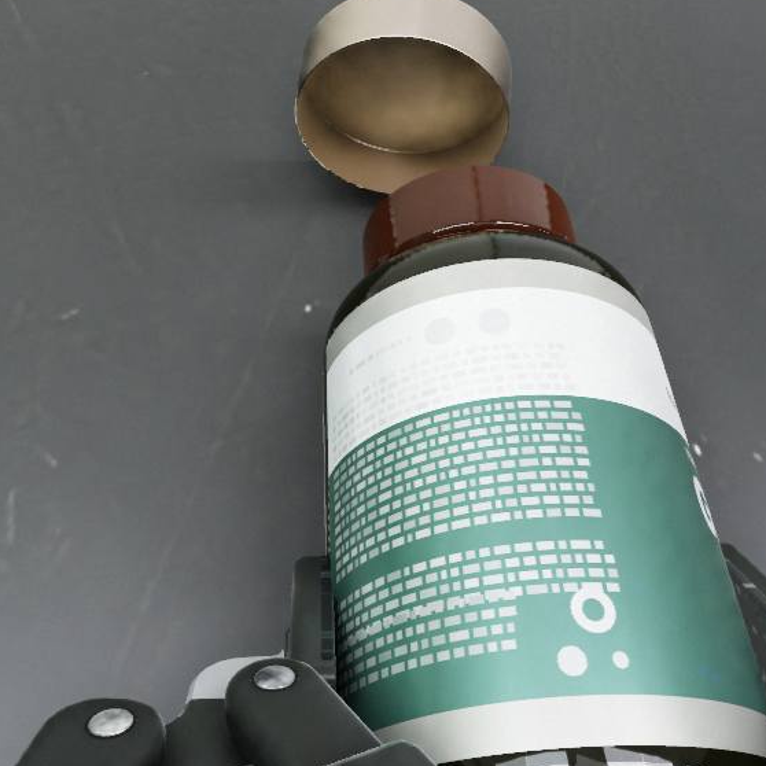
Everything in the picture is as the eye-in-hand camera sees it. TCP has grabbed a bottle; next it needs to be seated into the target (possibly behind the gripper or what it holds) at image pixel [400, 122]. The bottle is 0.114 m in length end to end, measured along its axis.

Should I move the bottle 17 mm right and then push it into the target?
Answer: Not yet. That move goes the wrong way. Swing the bottle's back end 8 degrees left, pivoting on its leading end. Move the bottle 17 mm left. Then push it straight in.
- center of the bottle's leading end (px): (465, 240)
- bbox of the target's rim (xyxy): [298, 37, 507, 194]
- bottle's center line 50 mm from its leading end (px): (498, 445)
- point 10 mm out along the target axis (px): (398, 151)
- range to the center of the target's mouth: 22.4 cm
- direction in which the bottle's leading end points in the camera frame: [-0.03, -0.75, 0.66]
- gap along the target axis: 36 mm
